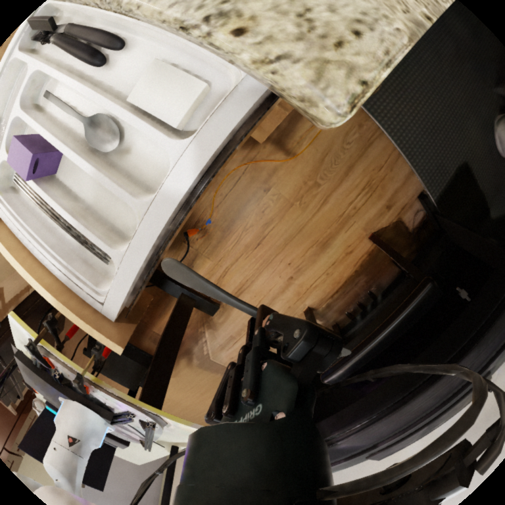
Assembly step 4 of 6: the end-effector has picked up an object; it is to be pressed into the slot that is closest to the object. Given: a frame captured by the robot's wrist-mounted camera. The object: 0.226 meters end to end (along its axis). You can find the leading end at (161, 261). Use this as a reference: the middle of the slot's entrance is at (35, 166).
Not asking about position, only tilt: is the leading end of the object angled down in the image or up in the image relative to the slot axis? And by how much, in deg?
Down, 3°

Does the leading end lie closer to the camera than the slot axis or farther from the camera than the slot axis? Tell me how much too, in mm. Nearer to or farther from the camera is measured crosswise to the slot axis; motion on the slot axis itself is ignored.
Closer, 13 mm

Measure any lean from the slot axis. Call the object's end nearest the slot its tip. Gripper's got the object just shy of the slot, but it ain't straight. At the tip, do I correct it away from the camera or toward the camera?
Toward
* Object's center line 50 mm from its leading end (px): (208, 288)
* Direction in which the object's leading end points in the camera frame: [-0.86, -0.50, -0.14]
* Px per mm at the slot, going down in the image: 0.9
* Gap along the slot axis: 196 mm
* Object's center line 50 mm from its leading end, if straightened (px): (206, 290)
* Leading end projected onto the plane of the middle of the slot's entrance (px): (32, 159)
